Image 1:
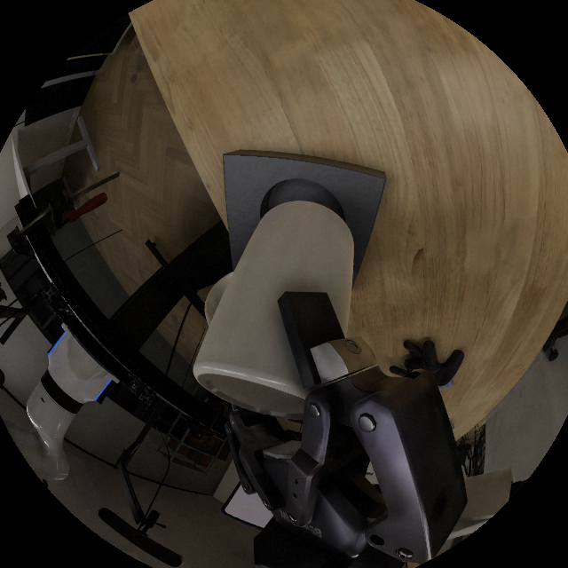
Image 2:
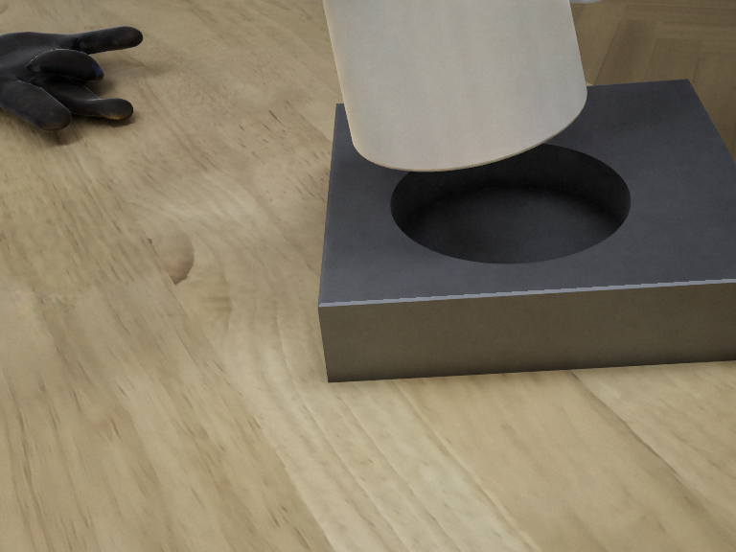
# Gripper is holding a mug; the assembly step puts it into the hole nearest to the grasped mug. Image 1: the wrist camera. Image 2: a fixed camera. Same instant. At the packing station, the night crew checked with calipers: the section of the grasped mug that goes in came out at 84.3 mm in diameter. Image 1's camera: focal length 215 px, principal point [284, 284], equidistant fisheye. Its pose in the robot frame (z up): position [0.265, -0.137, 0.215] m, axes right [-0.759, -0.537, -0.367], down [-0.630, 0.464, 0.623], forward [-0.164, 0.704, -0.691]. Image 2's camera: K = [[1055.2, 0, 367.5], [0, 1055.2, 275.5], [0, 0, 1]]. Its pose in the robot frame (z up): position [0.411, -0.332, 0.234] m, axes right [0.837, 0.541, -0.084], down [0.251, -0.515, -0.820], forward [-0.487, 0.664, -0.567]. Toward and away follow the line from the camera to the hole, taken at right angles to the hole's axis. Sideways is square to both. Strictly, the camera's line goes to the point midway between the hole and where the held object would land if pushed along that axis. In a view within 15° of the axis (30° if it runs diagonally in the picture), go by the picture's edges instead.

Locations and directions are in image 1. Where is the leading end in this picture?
[303, 246]
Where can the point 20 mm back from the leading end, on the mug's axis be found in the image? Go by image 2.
[457, 62]
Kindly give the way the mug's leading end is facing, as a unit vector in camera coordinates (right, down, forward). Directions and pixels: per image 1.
[0.22, -0.68, 0.70]
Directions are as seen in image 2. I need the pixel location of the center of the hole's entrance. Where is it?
[508, 197]
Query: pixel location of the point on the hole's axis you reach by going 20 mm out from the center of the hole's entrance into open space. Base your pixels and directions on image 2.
[508, 149]
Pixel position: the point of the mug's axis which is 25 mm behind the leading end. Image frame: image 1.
[298, 264]
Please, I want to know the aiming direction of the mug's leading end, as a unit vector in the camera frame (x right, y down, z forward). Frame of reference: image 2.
[0.23, 0.82, 0.53]
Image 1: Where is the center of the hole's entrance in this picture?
[300, 222]
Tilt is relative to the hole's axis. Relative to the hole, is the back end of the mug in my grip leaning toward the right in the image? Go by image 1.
Yes
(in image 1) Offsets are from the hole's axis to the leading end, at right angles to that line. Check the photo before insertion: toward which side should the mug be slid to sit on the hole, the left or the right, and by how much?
The left, 14.7 mm
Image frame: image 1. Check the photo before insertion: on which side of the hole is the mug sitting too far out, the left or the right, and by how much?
The right, 14.7 mm
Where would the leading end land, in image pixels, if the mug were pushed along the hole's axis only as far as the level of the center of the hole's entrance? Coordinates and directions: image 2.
[470, 192]
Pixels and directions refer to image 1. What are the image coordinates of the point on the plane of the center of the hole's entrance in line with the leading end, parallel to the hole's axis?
[313, 230]
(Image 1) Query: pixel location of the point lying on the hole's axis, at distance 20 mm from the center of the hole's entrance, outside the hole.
[293, 231]
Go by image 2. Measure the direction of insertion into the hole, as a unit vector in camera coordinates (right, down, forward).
[0.08, 0.82, 0.57]
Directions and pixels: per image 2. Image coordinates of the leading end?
[467, 114]
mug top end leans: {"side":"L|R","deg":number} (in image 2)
{"side":"L","deg":9}
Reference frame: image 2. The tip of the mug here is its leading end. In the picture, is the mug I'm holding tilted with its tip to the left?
No
